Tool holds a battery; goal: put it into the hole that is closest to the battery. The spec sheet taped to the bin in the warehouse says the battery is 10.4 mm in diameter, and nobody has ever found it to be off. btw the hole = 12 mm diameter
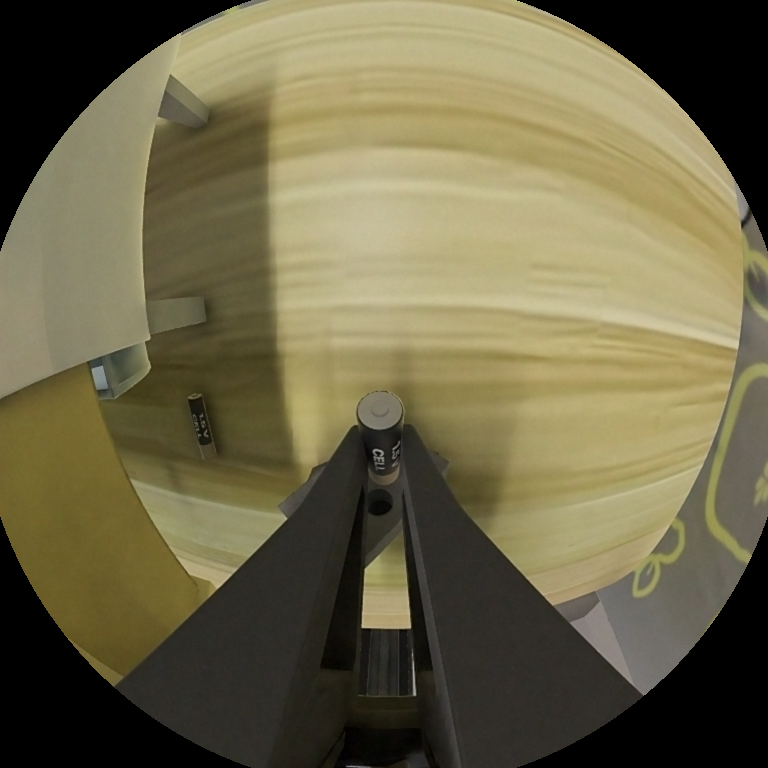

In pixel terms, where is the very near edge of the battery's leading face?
(386,485)
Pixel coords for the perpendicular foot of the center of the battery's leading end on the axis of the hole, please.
(373,481)
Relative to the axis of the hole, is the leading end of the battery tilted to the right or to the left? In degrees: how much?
left, 1°
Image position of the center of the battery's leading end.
(383,471)
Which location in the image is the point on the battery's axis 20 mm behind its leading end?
(382,450)
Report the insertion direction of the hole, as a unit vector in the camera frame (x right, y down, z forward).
[0.06, 0.71, 0.70]
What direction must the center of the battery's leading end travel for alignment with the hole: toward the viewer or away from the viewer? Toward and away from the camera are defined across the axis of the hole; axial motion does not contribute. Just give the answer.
toward
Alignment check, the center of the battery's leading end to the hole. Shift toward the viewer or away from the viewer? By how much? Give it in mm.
toward, 3.1 mm
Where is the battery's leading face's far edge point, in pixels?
(381,457)
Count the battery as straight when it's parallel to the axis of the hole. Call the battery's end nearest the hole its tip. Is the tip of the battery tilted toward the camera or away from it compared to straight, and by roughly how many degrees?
Away from the camera, 11°
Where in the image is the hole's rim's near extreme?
(380,515)
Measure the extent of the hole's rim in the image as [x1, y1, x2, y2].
[363, 488, 393, 515]
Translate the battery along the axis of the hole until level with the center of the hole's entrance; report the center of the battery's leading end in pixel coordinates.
(386,493)
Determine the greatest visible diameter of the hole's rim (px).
30 px
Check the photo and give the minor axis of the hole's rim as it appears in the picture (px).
27 px
